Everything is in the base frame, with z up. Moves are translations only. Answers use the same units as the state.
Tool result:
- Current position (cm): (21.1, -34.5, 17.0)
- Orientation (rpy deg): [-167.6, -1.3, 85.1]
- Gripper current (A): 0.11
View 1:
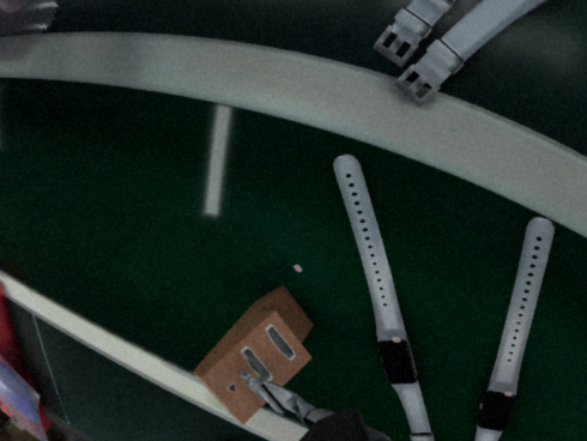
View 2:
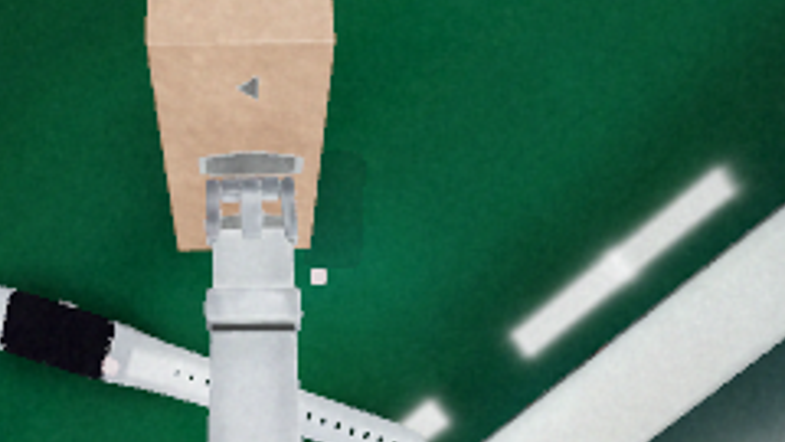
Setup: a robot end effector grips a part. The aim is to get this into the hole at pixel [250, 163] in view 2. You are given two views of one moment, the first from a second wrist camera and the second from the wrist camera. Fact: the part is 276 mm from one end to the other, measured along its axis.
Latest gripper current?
0.11 A

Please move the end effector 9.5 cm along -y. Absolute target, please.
(21.1, -44.0, 17.0)
